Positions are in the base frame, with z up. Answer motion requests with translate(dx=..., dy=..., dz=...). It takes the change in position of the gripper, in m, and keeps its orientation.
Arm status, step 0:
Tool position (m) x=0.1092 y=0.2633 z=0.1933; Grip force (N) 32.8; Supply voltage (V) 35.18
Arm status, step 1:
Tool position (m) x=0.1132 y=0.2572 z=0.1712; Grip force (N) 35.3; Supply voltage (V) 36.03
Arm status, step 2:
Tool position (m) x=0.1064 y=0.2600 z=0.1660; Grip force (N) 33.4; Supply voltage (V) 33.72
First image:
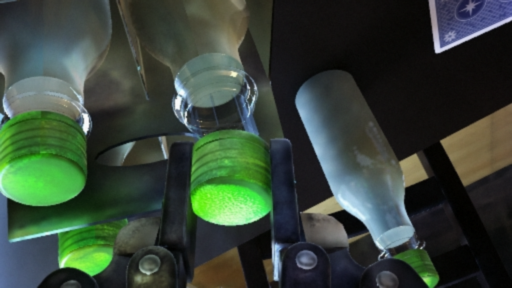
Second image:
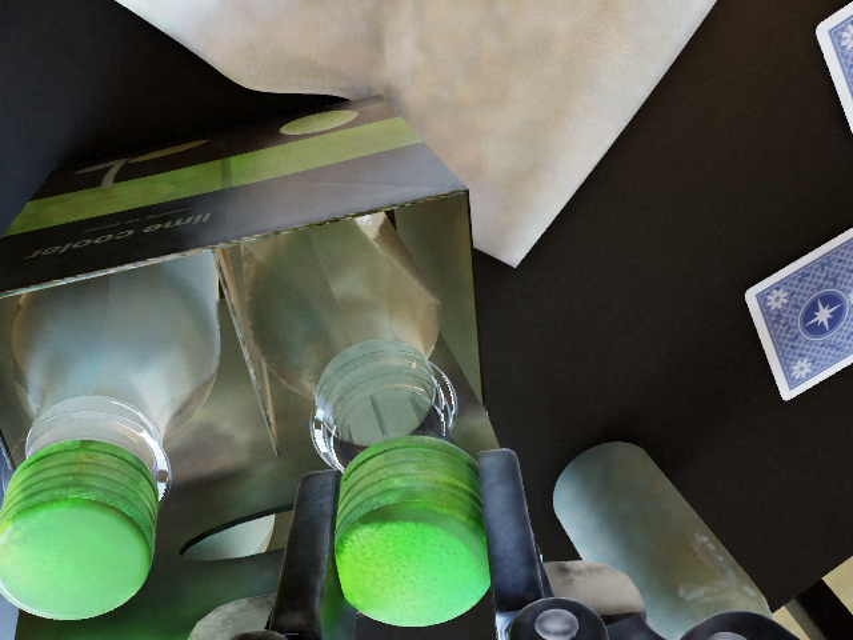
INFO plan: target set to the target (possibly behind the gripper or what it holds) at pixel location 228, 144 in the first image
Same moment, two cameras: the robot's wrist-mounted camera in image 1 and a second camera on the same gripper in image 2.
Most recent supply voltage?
33.72 V
